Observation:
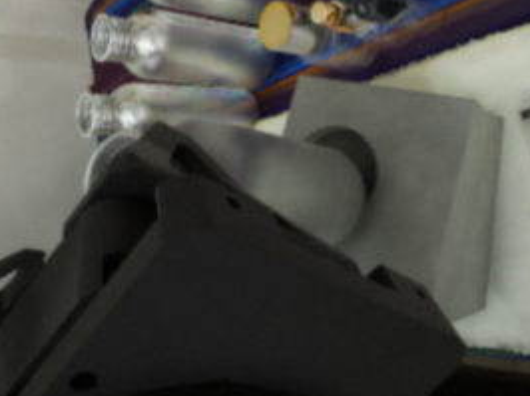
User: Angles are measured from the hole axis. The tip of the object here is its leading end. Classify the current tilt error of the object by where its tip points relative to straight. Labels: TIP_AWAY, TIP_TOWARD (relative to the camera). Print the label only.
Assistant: TIP_AWAY

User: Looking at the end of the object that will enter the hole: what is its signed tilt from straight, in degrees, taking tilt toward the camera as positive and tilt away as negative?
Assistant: -4°

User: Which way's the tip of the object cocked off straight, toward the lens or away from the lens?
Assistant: Away

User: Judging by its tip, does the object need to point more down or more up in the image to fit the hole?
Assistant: down

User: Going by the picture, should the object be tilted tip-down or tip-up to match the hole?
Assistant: tip-down

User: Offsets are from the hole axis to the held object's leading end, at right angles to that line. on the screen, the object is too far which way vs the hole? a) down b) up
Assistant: a
